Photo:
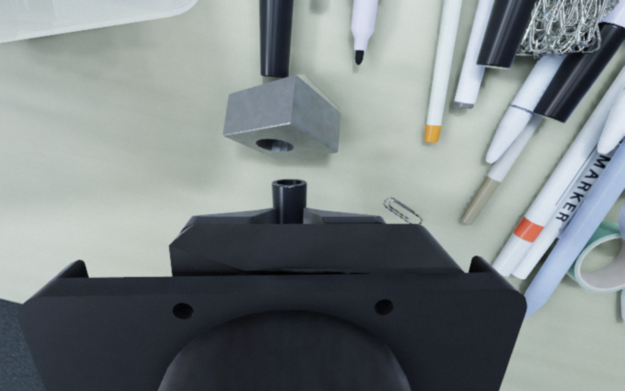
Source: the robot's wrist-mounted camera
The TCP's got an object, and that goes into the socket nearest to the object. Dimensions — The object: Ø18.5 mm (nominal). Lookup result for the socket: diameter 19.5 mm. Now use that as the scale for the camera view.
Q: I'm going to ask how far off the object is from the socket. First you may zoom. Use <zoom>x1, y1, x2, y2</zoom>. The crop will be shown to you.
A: <zoom>230, 140, 350, 260</zoom>
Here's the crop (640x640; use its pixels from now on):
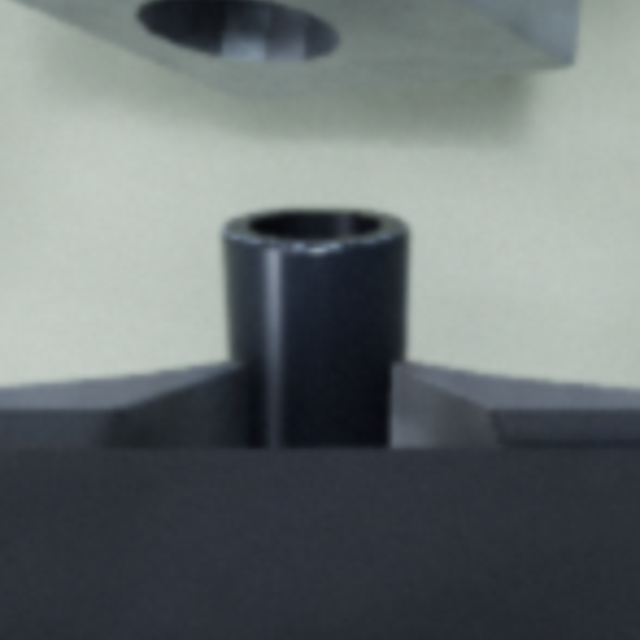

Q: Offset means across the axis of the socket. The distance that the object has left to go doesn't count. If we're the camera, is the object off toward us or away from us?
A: away from us

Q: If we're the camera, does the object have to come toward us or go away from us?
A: toward us

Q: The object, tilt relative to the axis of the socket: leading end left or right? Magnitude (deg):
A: Left, 8°

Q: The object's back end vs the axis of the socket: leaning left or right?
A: Right

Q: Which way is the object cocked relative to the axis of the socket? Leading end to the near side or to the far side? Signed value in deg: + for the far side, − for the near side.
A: -23

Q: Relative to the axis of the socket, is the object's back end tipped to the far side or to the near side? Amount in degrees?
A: Far side, 23°

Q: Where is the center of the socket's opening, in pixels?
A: (239,29)

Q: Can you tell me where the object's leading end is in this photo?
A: (315,225)

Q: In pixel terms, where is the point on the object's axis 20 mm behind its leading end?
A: (318,423)

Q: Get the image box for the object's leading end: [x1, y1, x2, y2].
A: [218, 206, 411, 245]

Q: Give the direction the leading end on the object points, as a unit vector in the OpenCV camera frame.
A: [0.00, -0.97, -0.25]

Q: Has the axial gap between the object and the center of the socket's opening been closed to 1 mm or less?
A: No

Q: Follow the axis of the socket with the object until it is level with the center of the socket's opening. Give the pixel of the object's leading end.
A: (334,55)

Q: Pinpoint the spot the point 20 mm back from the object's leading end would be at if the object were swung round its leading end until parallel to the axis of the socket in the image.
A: (292,433)
